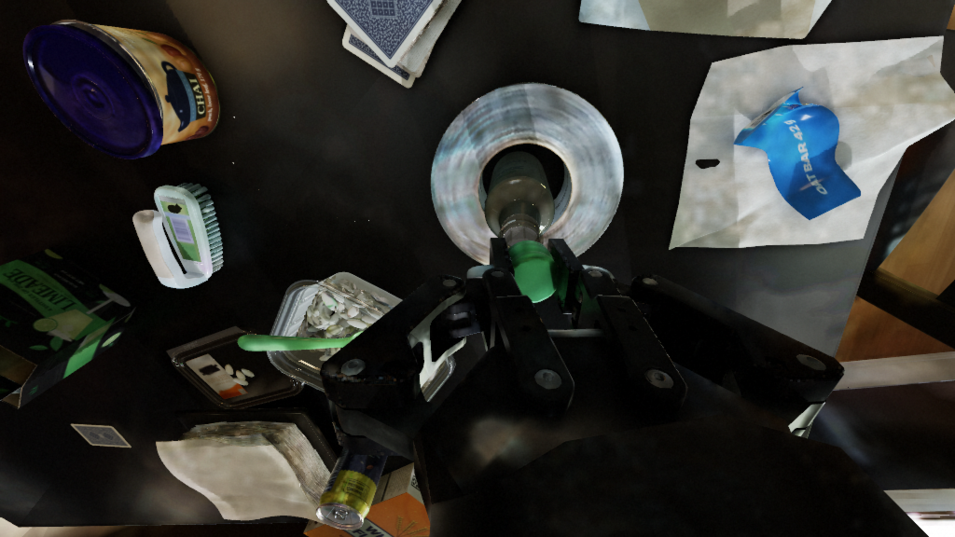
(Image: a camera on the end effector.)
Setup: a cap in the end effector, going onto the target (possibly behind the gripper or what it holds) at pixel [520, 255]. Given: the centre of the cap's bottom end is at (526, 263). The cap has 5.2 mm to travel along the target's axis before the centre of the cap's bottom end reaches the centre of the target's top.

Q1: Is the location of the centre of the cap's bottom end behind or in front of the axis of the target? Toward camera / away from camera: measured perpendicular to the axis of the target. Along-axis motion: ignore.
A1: behind
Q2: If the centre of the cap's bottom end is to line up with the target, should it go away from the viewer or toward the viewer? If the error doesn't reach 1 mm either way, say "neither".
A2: toward
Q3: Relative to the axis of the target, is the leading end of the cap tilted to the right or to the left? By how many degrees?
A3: left, 8.1°
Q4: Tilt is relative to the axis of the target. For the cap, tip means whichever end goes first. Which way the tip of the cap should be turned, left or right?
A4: It should be turned to the right.
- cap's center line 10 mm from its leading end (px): (529, 272)
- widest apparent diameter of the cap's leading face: 50 px
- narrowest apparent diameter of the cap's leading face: 44 px
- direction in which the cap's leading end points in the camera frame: [-0.04, -0.46, 0.89]
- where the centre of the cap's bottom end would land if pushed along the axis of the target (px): (526, 258)
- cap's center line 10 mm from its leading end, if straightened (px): (526, 273)
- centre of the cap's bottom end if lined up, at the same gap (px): (520, 260)
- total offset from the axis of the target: 3 mm
